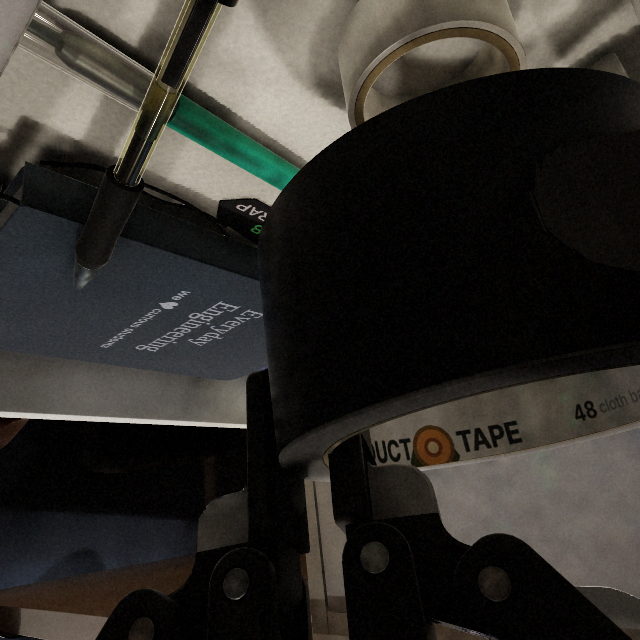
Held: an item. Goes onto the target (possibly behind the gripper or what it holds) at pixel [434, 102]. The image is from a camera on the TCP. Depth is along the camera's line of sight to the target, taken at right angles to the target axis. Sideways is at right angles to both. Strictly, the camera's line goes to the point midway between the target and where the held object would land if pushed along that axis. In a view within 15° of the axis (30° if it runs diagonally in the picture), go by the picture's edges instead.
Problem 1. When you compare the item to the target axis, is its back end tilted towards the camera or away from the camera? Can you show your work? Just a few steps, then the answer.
If it were straight, the item would be seen about 63° from end-on
It's seen about 60° from end-on
Its back end leans 63 - 60 = 3° towards the camera, so its leading end points away from the camera
=> Towards
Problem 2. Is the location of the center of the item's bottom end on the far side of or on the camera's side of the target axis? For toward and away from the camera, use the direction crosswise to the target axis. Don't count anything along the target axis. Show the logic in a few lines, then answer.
Leading end at x=452, y=235, target at x=434, y=102
Gap along the axis ≈ 40.3 mm
Pushed straight on, it lands at x=422, y=108
Its miss has a component of 1.9 px away from the camera
Scale that way ≈ 2.5 px/mm
Offset = 1.9 / 2.5 = 0.8 mm
=> Far side
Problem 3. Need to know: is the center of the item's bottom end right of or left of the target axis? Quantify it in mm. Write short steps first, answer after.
Leading end at x=452, y=235, target at x=434, y=102
Gap along the axis ≈ 40.3 mm
Pushed straight on, it lands at x=422, y=108
Its miss has a component of 13.5 px left
Scale that way ≈ 3.82 px/mm
Offset = 13.5 / 3.82 = 3.5 mm
=> Left, 3.5 mm
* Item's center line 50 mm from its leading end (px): x=513, y=434
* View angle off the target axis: 49 deg
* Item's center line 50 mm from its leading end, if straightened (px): x=500, y=438
